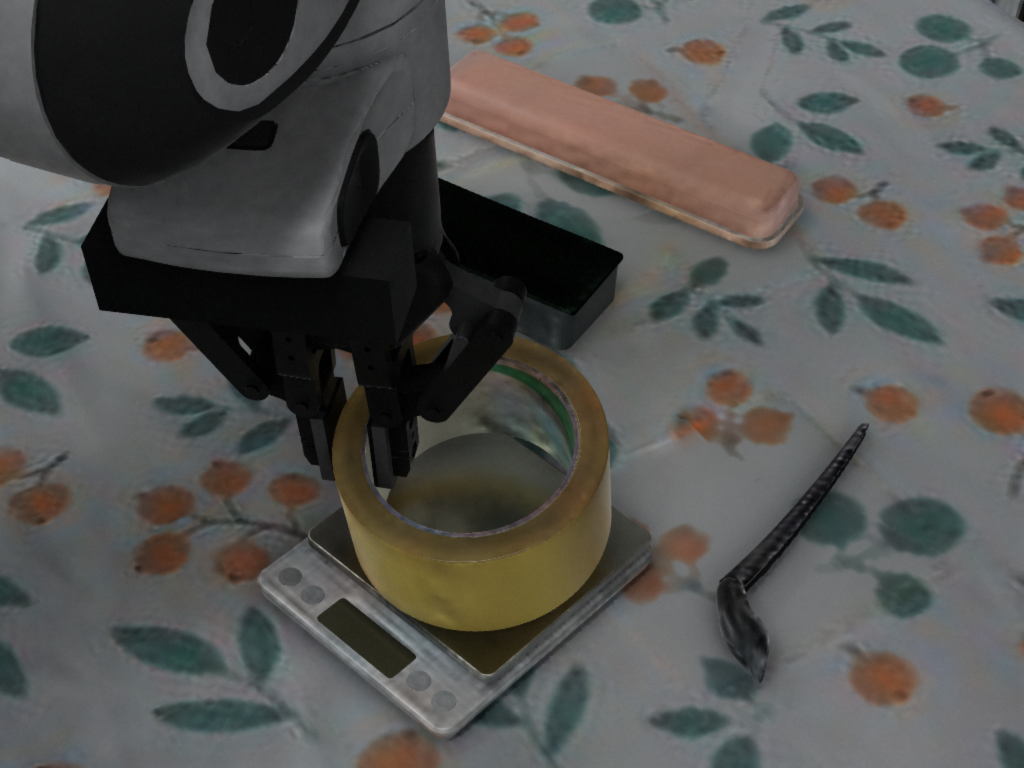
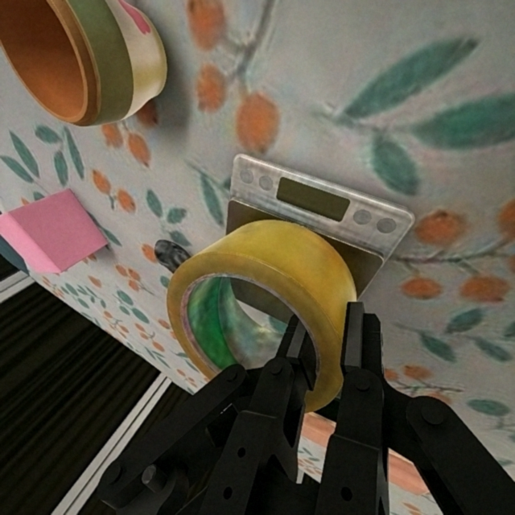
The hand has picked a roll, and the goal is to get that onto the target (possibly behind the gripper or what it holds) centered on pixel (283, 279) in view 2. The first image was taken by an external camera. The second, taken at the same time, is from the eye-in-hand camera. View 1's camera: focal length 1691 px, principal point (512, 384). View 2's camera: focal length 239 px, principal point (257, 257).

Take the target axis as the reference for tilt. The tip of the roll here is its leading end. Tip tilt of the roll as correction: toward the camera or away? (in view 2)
As correction, the tip should be tilted 11° toward the camera.
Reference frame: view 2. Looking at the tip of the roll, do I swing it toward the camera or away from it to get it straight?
Toward
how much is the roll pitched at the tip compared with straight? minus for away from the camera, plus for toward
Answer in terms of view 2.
-11°
